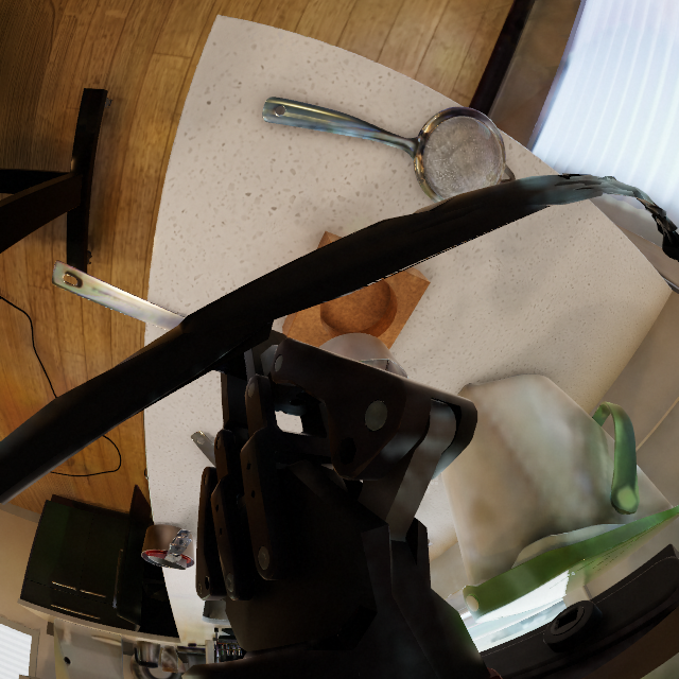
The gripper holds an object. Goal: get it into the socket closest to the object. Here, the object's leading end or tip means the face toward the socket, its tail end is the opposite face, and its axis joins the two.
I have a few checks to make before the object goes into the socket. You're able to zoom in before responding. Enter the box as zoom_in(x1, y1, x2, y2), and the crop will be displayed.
zoom_in(240, 230, 460, 450)
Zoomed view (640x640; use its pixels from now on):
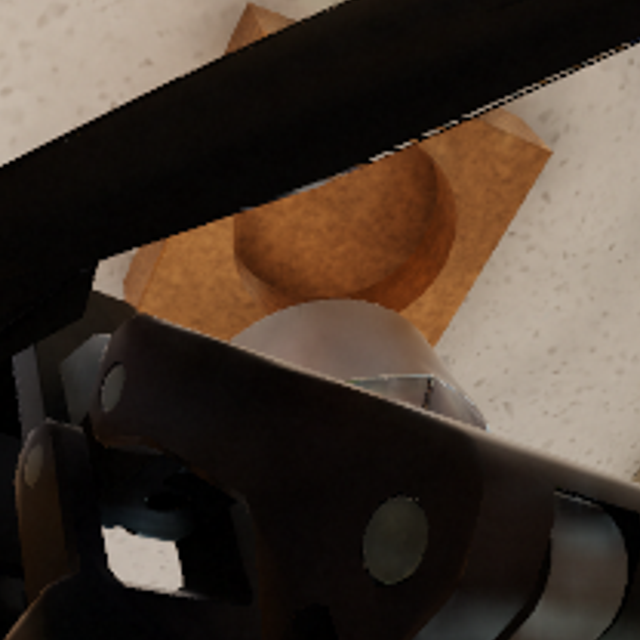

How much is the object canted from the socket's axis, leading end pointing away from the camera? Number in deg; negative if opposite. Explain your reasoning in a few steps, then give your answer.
Leading end at (315, 401)
10 mm back along its center line: (328, 434)
If it were straight, that would be at (325, 433)
The difference has a component of 1.6 px away from the camera
At about 3.78 px/mm, that's 1.6 / 3.78 = 0.4 mm
Its tail end leans asin(0.4 / 10) = 2° that way, so its leading end points toward the camera
So: -2

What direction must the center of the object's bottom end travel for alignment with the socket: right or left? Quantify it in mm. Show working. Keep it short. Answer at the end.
Leading end at (315, 401), socket at (346, 236)
Gap along the axis ≈ 53.9 mm
Pushed straight in, it lands at (271, 263)
Its miss has a component of 79.5 px left
Scale that way ≈ 4.08 px/mm
Offset = 79.5 / 4.08 = 19.5 mm
So: 19.5 mm right

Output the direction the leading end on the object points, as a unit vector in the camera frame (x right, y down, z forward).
[-0.23, -0.58, 0.78]

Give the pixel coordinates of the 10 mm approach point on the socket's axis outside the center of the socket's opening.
(355, 257)

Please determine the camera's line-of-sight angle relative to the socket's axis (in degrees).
33

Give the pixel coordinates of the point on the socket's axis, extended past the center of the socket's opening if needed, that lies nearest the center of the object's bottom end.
(406, 368)

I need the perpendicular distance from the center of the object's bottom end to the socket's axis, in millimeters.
19.5

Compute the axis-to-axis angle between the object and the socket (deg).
3
